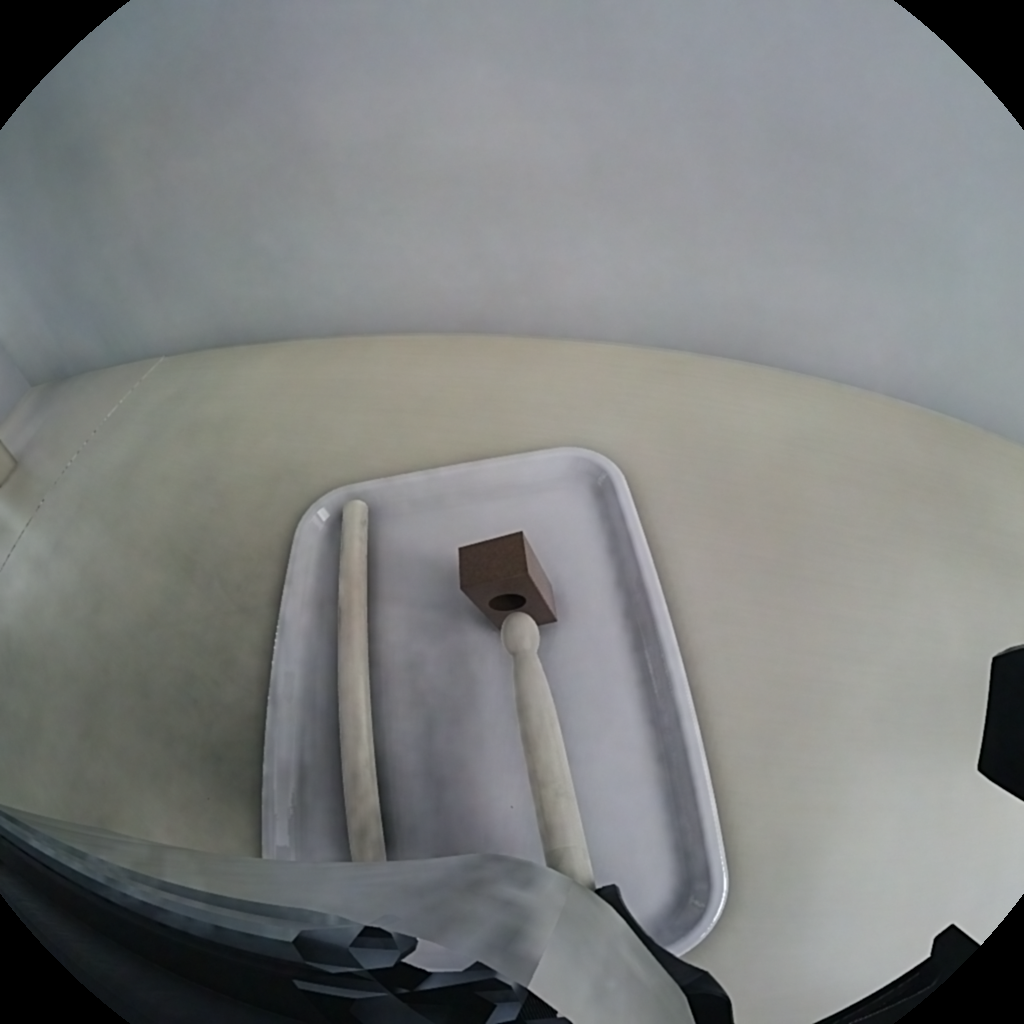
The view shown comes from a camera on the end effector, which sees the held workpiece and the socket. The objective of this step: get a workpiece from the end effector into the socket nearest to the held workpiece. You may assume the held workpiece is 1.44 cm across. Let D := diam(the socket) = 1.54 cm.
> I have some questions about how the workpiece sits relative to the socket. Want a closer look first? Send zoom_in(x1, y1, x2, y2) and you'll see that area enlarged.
zoom_in(390, 550, 590, 750)
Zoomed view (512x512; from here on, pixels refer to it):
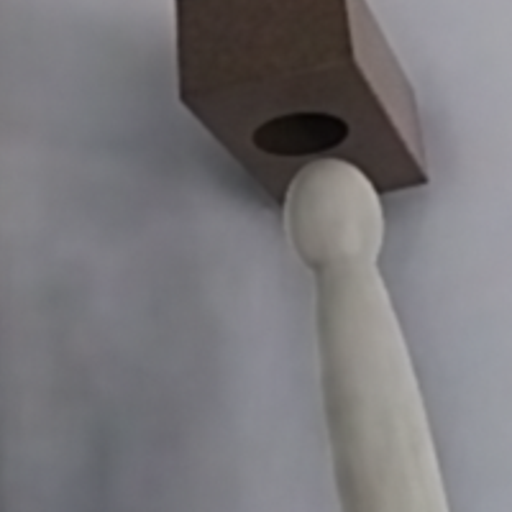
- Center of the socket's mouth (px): (300, 135)
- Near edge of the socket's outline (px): (297, 113)
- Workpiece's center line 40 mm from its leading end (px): (373, 413)
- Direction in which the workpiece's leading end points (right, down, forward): [-0.17, -0.76, 0.62]
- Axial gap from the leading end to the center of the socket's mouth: 6.6 mm
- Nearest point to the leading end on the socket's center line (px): (304, 173)
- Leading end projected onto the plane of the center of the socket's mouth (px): (317, 123)
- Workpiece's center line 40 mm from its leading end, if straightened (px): (352, 417)

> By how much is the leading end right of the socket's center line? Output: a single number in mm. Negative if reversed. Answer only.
2.8

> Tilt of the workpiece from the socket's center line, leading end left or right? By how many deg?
Left, 4 deg

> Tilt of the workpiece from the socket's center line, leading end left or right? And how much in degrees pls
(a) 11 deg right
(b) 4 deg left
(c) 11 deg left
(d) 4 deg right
b

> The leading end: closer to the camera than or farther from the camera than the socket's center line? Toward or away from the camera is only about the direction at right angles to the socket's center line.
Closer

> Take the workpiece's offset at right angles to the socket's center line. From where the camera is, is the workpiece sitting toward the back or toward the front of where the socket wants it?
front
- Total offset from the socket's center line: 4.3 mm
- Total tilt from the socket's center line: 4 deg
